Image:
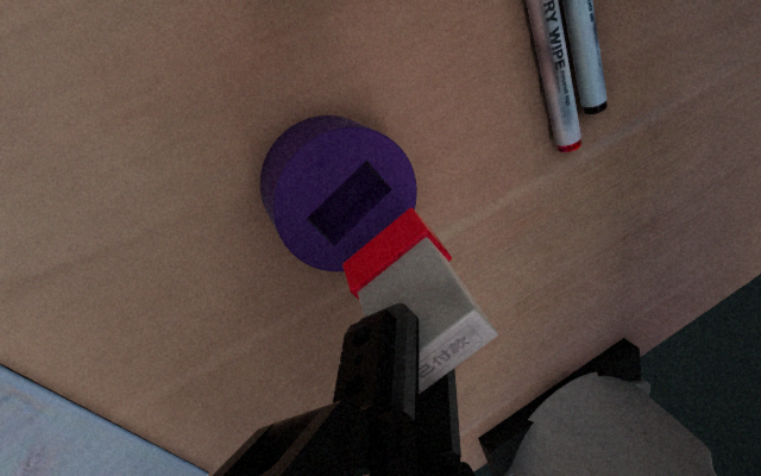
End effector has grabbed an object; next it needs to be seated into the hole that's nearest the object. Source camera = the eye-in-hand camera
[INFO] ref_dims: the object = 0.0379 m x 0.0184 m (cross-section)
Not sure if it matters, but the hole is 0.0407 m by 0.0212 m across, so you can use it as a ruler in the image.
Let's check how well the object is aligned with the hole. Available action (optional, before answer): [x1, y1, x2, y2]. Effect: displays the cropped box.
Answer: [200, 80, 560, 440]
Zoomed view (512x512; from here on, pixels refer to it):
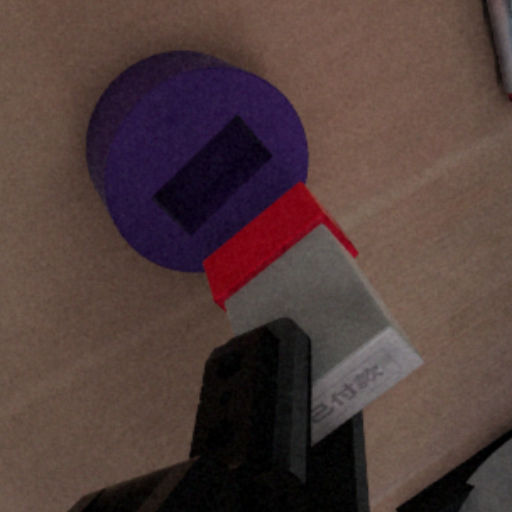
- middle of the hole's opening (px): x=213, y=176
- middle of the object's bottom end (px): x=268, y=240
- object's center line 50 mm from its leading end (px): x=320, y=345
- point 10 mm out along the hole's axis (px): x=223, y=185
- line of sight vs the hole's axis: 27 deg
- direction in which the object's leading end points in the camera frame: [-0.22, -0.47, 0.85]
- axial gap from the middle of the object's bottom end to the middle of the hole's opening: 3.99 cm
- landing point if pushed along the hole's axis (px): x=222, y=195
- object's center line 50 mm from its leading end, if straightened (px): x=356, y=324
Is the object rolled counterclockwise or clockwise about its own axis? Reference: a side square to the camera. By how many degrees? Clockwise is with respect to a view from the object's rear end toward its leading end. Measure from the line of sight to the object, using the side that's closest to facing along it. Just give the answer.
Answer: counterclockwise, 16 deg
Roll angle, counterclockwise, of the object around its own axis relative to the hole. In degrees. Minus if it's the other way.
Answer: 1
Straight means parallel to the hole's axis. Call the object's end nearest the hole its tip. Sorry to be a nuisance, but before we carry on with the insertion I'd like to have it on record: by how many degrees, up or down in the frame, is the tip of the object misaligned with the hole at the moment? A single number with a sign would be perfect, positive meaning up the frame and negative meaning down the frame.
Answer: +5°
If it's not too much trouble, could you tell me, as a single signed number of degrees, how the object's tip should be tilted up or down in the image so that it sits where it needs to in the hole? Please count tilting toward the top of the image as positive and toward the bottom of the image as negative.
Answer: -5°
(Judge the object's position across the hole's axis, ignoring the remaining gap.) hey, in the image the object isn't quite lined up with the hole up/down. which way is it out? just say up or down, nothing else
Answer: down
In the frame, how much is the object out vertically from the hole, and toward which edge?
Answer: 7.5 mm, toward the bottom edge
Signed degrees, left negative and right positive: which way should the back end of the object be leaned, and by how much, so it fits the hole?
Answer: +10°
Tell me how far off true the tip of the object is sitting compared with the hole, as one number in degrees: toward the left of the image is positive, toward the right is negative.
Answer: -10°
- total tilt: 11 deg
